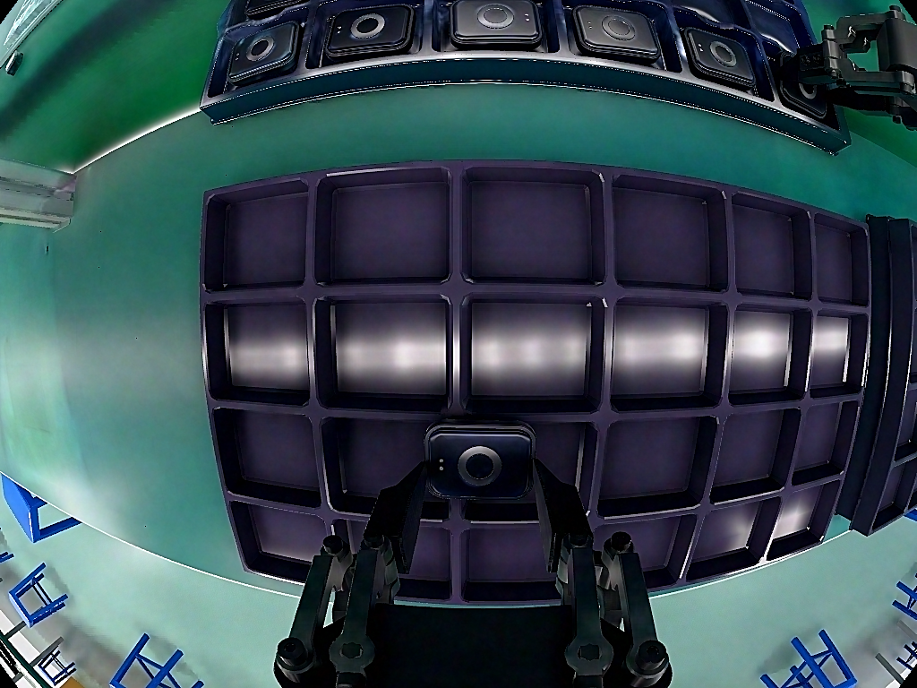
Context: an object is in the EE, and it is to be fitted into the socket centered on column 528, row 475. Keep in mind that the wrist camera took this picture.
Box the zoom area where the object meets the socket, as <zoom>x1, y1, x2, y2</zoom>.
<zoom>280, 268, 700, 688</zoom>
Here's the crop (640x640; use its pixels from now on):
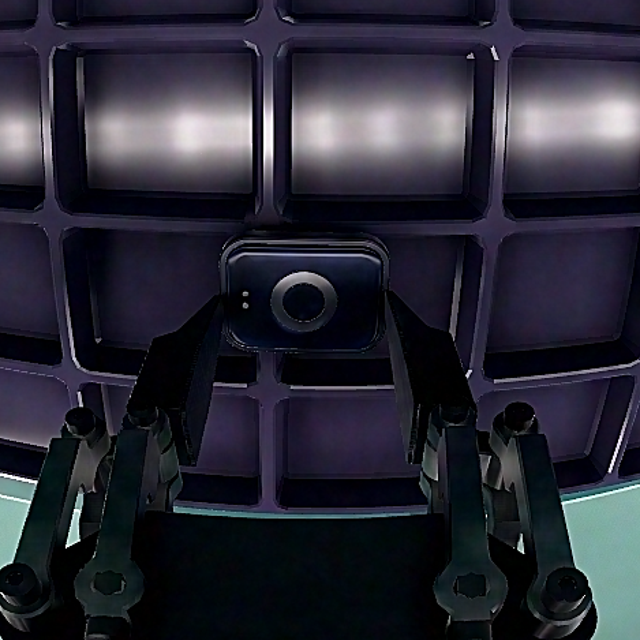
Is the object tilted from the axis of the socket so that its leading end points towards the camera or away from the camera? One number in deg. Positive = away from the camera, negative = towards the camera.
0
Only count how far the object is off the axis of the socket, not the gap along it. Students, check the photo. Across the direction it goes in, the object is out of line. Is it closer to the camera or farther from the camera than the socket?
Closer
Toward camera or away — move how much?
14.8 mm away from the camera.
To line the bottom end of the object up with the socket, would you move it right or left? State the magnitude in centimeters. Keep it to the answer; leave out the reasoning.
2.25 cm right
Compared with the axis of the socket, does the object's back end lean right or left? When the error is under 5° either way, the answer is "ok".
ok
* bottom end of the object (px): x=304, y=288
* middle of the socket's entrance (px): x=378, y=316
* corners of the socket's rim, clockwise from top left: x=274, y=234, x=487, y=233, x=468, y=383, x=274, y=387
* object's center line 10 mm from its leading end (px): x=303, y=301
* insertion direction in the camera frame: [0.06, -0.11, 0.99]
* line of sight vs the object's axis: 23°
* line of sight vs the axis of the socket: 27°
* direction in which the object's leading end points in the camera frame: [0.07, -0.11, 0.99]
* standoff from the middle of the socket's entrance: 0.29 cm
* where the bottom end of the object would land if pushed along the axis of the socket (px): x=304, y=285
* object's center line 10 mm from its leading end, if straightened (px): x=304, y=301
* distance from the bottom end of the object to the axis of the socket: 2.69 cm
